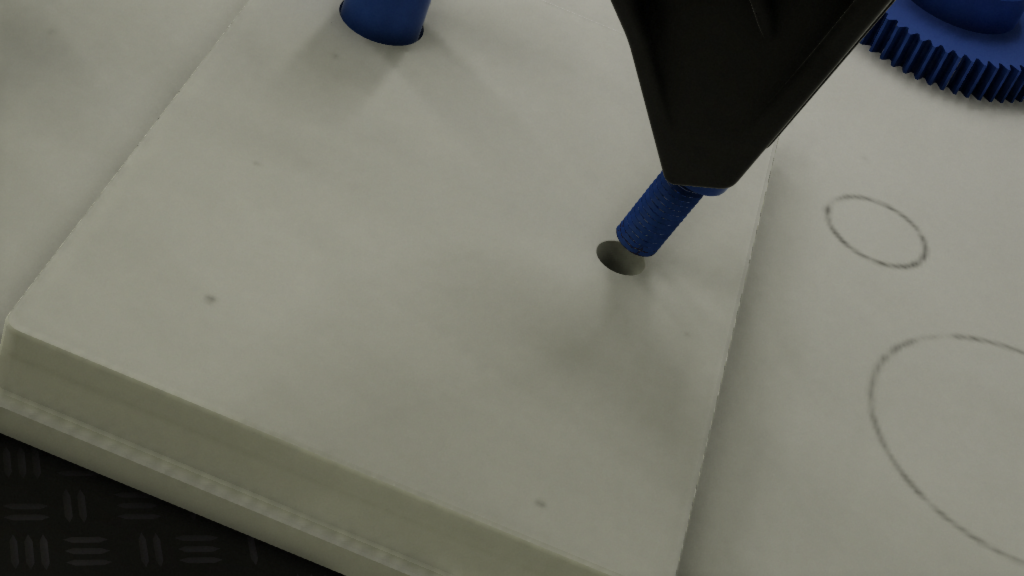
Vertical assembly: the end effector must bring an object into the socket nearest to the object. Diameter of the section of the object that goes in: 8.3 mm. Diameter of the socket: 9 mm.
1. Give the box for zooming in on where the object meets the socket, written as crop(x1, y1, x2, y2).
crop(580, 140, 770, 330)
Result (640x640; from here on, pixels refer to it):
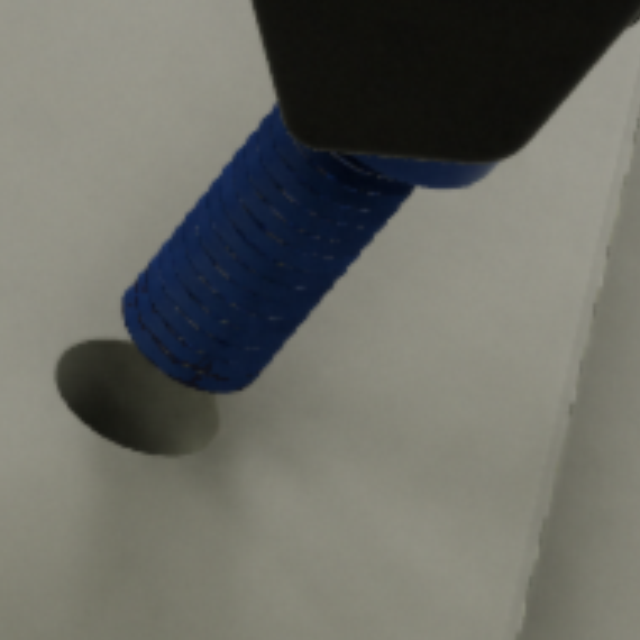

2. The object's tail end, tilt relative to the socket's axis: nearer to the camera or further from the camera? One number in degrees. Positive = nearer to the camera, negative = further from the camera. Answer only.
4

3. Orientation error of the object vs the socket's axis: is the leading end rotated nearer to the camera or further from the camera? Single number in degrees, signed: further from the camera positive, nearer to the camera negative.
4

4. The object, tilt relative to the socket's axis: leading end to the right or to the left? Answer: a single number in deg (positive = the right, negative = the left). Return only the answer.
-11

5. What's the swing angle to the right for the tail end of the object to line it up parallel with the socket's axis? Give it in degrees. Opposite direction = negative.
-11

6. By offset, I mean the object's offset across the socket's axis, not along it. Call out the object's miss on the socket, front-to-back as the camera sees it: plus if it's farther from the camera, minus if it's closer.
+1.4 mm

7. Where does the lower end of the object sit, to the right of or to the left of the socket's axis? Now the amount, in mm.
Right, 1.1 mm

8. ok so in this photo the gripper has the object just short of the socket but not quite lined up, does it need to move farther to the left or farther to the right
farther to the left

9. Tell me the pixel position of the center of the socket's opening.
[138, 395]

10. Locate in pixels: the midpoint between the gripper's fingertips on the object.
[476, 79]

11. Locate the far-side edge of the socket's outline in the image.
[159, 351]

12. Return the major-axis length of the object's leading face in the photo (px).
157 px

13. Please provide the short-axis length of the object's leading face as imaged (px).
96 px

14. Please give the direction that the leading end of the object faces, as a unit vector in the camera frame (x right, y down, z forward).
[-0.46, 0.59, 0.66]

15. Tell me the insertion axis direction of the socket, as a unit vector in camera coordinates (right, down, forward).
[-0.31, 0.73, 0.61]

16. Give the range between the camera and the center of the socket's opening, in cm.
33.8 cm

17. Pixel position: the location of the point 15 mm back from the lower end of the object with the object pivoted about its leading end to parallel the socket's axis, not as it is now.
[292, 115]

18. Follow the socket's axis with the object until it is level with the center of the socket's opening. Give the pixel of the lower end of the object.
[164, 390]
